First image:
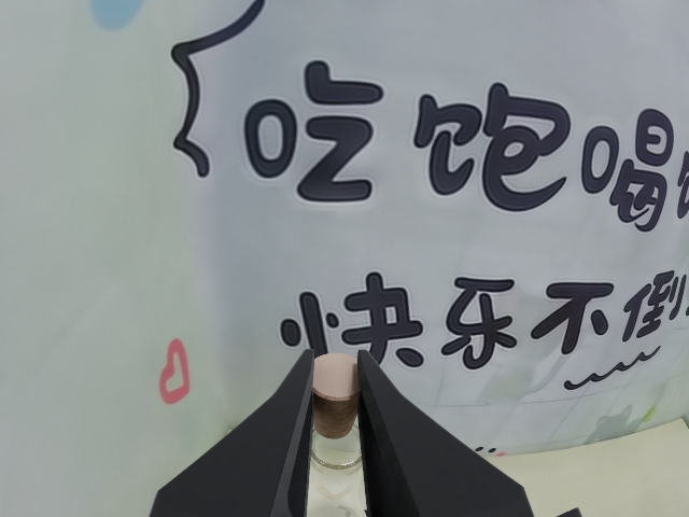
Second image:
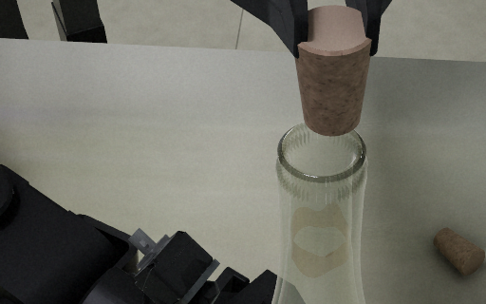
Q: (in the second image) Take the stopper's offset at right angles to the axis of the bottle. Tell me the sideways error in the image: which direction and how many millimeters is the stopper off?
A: Right, 2.8 mm
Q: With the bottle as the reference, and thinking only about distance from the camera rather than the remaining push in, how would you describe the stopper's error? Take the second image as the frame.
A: Closer to the camera than the target
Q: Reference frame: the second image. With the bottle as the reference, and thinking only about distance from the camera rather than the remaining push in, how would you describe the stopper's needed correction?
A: Further from the camera
